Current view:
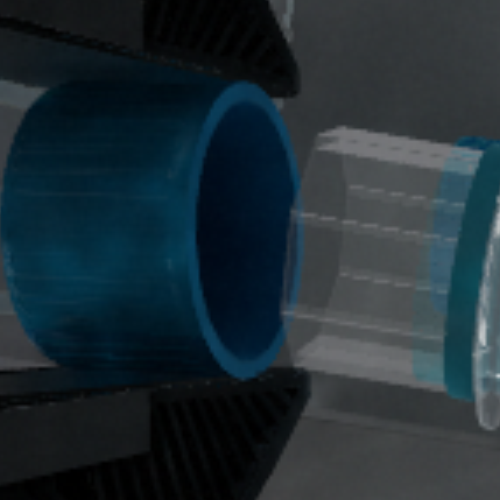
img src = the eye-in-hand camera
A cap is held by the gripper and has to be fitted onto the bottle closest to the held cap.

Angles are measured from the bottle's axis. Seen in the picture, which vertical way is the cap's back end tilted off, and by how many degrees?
Down, 8°

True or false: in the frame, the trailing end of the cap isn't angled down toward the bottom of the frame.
False

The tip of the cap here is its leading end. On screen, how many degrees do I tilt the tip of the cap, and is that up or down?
8°, down

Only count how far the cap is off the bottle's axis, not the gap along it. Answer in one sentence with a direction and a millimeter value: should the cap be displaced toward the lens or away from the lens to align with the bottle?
It should be displaced 3 mm toward the lens.

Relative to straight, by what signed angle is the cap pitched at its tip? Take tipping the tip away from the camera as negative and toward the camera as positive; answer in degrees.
+6°

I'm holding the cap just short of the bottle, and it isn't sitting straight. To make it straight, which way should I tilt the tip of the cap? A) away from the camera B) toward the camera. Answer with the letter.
A
